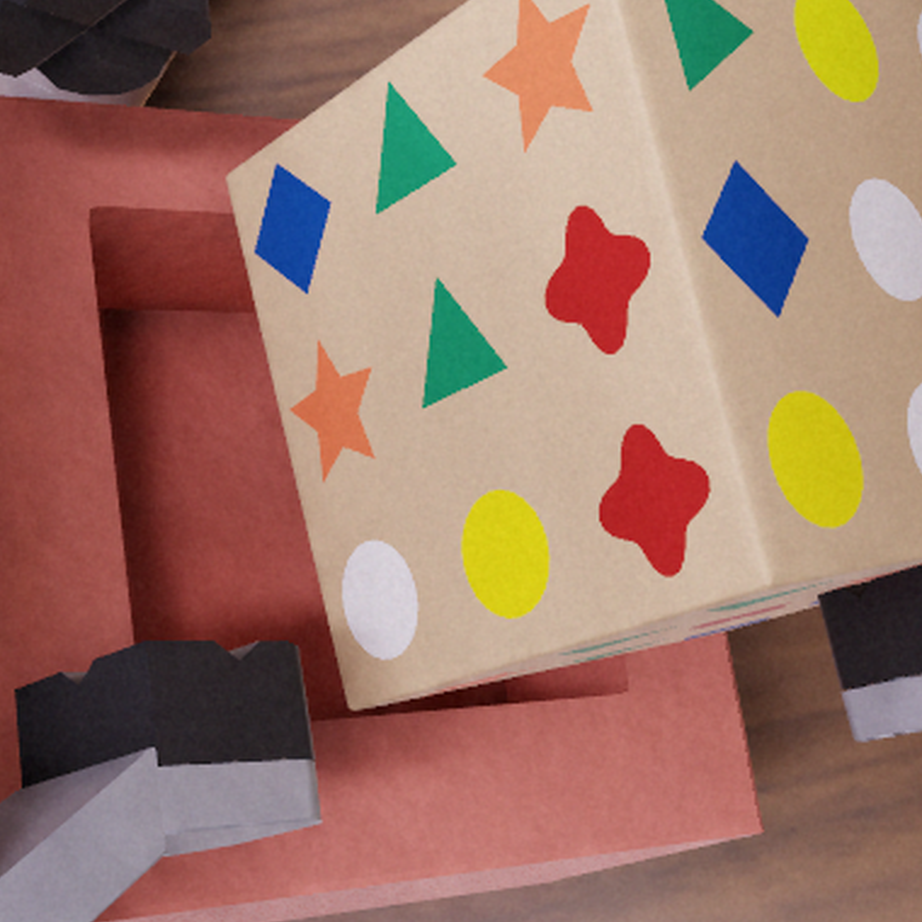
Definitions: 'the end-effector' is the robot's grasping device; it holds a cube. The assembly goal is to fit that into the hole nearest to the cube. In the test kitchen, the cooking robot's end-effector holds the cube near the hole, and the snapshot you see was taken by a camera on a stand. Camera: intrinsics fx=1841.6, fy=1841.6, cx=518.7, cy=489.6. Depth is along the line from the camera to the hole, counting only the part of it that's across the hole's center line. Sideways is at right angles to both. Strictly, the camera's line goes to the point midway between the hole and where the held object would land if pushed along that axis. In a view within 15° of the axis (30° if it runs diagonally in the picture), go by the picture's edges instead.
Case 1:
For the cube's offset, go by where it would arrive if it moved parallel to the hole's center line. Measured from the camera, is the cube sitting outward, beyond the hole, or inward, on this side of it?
Outward
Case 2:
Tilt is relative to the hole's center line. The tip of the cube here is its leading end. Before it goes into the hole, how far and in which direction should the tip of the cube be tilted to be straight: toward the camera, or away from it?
10° away from the camera
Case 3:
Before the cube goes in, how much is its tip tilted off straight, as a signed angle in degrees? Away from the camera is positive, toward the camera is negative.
-10°
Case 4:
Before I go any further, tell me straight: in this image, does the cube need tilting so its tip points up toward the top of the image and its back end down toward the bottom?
No
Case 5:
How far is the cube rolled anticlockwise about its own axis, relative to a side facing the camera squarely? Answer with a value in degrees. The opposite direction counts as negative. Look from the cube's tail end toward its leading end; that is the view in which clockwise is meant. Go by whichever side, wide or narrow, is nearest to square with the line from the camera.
-14
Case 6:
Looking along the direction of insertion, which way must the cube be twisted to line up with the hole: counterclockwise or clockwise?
clockwise
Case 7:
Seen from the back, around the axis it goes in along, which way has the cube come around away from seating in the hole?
Counterclockwise
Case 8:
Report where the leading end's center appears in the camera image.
(489, 421)
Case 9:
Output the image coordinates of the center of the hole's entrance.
(368, 457)
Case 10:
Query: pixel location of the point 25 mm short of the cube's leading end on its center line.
(646, 350)
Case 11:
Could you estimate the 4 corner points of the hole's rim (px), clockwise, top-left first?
(86, 205), (550, 230), (631, 693), (144, 736)
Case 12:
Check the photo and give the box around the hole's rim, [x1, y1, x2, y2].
[86, 205, 631, 736]
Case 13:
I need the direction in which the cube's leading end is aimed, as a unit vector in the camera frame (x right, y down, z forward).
[-0.64, 0.26, 0.72]
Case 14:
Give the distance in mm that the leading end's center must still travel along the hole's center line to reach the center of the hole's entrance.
10.2 mm
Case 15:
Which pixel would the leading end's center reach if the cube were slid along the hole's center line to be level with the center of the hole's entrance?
(449, 449)
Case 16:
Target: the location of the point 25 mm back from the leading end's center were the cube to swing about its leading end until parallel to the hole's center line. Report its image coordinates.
(602, 340)
